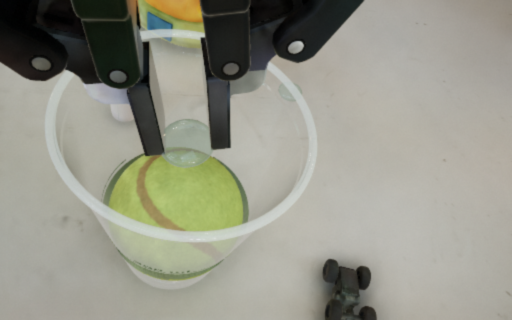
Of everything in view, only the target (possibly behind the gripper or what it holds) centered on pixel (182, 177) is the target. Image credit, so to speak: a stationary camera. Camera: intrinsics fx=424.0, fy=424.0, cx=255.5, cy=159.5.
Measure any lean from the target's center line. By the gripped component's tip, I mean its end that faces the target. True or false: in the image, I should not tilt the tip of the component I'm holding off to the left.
False

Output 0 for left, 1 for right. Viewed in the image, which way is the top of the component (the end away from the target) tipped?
0

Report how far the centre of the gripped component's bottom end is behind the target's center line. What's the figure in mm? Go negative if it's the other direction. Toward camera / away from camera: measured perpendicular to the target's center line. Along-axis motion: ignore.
-3.5

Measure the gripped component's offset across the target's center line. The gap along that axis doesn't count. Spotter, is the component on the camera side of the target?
Yes

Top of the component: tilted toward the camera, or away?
Toward

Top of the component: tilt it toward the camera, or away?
Away
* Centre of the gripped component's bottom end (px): (187, 147)
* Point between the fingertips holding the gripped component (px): (186, 131)
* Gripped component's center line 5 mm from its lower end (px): (186, 139)
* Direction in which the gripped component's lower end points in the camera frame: [-0.05, 0.54, 0.84]

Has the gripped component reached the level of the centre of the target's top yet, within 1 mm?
No
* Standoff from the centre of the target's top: 26.5 mm
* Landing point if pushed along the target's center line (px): (182, 184)
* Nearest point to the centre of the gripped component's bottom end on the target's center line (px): (187, 139)
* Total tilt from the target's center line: 10°
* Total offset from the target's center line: 3.5 mm
